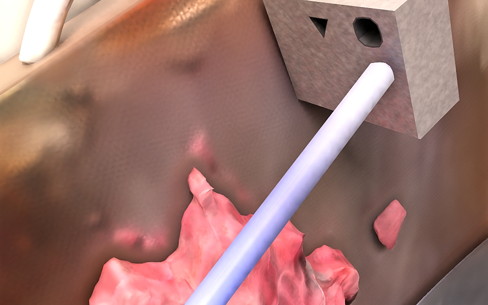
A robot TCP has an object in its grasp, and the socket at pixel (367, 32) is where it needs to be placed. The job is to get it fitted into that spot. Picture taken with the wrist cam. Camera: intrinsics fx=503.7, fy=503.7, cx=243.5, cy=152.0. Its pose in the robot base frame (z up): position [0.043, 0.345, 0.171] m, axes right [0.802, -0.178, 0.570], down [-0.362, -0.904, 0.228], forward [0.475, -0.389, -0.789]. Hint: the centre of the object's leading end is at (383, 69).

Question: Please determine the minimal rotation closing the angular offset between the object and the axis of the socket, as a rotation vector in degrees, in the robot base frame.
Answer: [1, -5, -8]
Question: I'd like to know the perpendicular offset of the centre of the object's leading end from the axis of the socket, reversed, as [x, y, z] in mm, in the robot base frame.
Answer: [-2.6, 8.7, -4.7]
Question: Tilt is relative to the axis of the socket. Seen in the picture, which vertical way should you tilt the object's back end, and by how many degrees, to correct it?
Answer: Up, 9.3°
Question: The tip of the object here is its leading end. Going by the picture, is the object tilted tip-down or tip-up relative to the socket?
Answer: tip-up
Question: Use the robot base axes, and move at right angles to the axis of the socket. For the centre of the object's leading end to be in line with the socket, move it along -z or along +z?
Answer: -z
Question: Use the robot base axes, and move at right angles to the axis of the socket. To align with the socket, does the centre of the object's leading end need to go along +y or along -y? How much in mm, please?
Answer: 8.7 mm +y
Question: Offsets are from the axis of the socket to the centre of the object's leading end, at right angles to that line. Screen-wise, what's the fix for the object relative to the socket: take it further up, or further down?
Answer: Take it further up on the screen.
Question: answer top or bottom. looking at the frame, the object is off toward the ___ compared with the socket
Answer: bottom
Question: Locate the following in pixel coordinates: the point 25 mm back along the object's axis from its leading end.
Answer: (331, 138)
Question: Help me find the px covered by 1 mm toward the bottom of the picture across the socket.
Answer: 3.8
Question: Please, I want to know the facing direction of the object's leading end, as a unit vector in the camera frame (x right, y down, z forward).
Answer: [0.60, -0.73, 0.33]
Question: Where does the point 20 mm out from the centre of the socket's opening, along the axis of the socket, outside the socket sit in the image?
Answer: (316, 75)
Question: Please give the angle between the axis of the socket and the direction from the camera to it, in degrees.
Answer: 51.2
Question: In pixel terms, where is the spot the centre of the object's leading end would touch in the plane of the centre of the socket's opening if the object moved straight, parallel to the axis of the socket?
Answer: (390, 63)
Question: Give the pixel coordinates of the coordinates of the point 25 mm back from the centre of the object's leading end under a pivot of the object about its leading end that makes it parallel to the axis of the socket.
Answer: (320, 126)
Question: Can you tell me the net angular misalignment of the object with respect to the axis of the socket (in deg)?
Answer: 9.3
